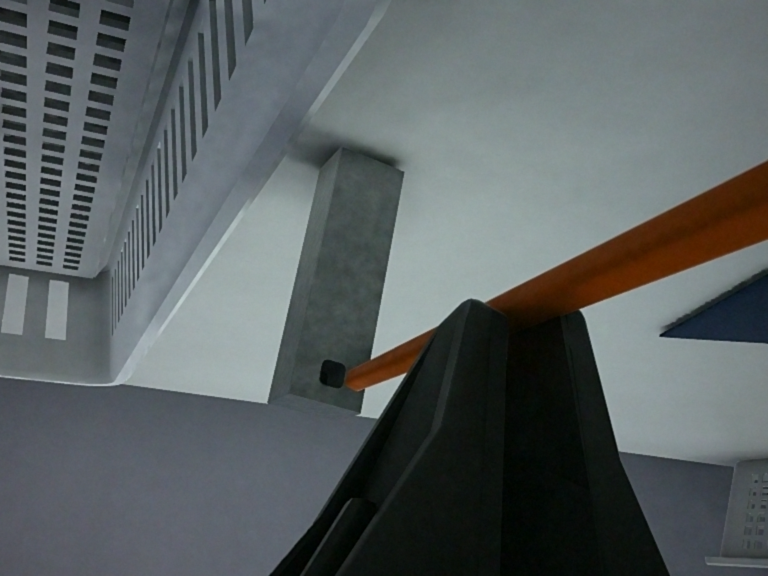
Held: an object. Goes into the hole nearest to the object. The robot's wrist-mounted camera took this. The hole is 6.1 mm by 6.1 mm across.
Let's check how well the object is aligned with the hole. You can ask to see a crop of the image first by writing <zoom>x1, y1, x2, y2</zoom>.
<zoom>280, 310, 420, 450</zoom>
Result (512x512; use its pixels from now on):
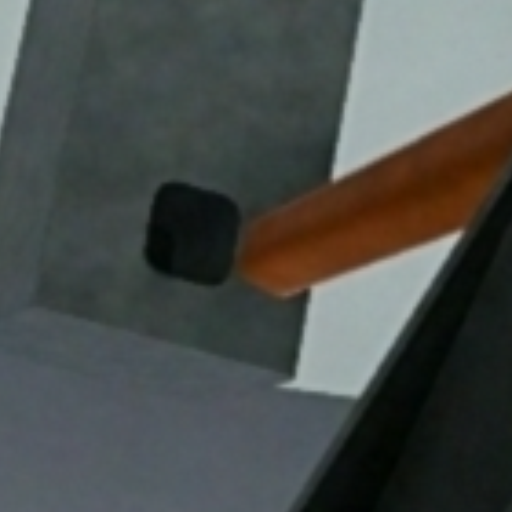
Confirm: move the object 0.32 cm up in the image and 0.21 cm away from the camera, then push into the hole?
Not yet. Roll the object 14° counterclockwise, as seen from its back end. Then make that move, and push it straight in.
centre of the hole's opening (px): (192, 233)
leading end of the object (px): (268, 258)
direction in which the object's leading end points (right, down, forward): [-0.44, 0.28, 0.85]
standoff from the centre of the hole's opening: 1.33 cm
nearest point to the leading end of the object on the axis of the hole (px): (277, 196)
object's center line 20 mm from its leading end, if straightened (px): (421, 199)
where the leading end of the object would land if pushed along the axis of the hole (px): (183, 292)
